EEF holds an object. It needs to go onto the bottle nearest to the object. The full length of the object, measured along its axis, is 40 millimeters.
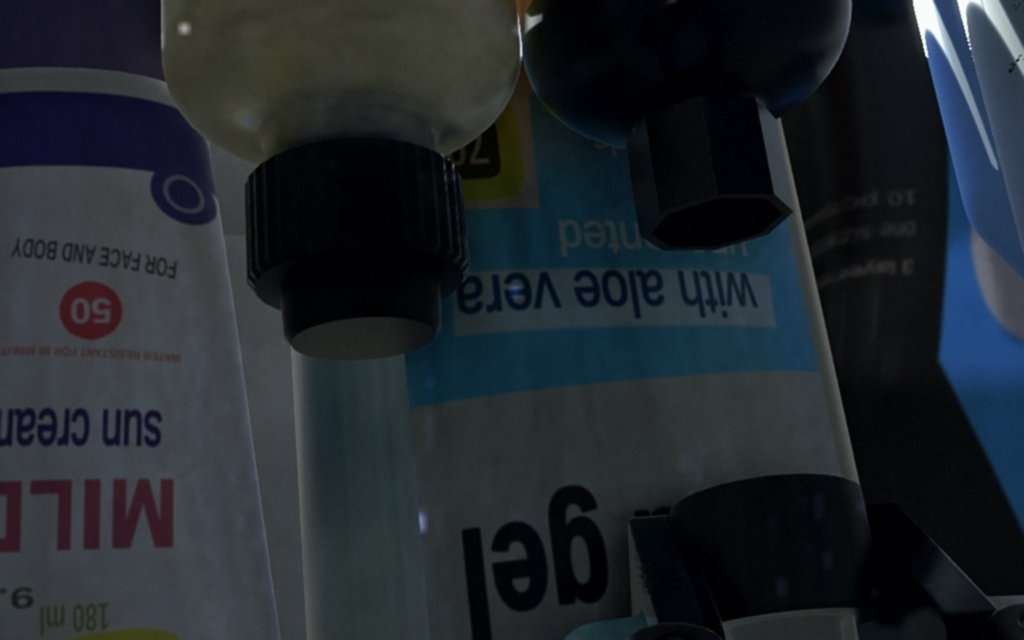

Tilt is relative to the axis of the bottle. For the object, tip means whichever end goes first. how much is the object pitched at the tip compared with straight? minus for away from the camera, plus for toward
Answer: -6°

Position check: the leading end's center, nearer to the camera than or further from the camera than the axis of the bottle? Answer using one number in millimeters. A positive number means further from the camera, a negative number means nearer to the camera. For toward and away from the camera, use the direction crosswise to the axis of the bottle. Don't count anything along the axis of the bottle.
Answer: +13.1

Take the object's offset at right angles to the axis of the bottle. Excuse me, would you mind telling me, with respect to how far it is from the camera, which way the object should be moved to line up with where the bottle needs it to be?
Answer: Nearer the camera

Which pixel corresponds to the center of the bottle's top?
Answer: [716, 223]

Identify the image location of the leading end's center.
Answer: [763, 498]

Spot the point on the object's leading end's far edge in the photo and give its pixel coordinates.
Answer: [767, 519]

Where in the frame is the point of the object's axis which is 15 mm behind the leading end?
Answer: [782, 609]

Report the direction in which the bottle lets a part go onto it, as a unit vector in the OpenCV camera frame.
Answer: [-0.11, -0.95, 0.30]

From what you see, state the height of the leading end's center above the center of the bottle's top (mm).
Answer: 36.0 mm

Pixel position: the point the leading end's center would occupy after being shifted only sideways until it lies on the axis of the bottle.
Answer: [761, 485]

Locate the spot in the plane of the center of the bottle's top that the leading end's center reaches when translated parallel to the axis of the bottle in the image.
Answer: [721, 255]
